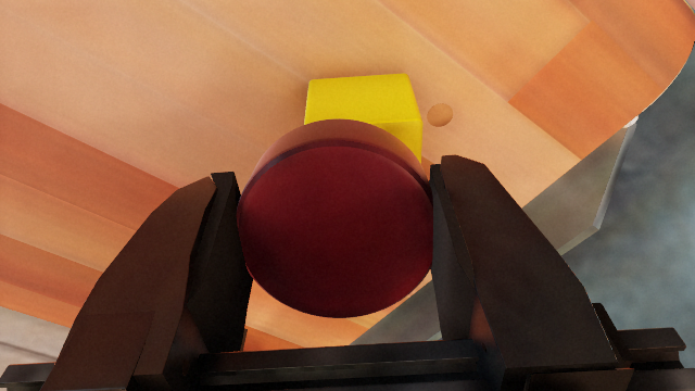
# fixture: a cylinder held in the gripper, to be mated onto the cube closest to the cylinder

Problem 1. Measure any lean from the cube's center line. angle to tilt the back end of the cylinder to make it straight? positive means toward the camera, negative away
-13°
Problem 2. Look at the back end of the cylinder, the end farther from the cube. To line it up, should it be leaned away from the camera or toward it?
Away
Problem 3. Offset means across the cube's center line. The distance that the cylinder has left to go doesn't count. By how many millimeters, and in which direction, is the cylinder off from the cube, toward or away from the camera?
2 mm toward the camera
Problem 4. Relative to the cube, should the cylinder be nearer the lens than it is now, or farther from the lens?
Farther
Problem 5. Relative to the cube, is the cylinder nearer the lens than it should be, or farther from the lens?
Nearer
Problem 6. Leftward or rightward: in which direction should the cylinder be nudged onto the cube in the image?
Rightward
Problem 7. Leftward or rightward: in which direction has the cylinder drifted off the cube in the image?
Leftward
